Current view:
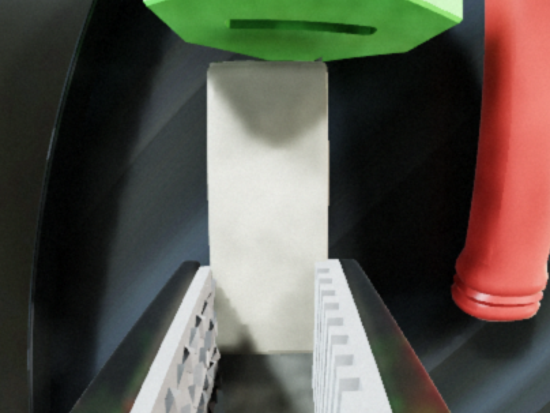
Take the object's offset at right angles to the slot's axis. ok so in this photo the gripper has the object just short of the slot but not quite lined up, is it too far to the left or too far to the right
too far to the left
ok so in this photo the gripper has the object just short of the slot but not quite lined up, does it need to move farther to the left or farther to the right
farther to the right
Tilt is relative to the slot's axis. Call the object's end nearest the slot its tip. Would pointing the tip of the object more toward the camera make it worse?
No
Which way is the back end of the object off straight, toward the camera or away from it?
Toward the camera, by 7°.
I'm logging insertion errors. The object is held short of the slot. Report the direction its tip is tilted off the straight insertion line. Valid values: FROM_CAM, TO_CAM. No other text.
FROM_CAM
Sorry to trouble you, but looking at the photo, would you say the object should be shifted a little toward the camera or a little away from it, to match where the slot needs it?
toward
